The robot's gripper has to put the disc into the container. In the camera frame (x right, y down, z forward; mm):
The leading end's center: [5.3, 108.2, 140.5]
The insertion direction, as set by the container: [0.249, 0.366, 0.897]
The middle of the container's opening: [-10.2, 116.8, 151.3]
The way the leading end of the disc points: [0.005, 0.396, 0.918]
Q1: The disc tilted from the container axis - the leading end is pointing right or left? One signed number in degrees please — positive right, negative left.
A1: -14
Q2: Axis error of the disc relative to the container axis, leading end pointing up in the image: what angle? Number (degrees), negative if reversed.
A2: -1
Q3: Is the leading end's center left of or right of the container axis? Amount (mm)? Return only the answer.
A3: 18 mm right
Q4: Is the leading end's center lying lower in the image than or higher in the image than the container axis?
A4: higher
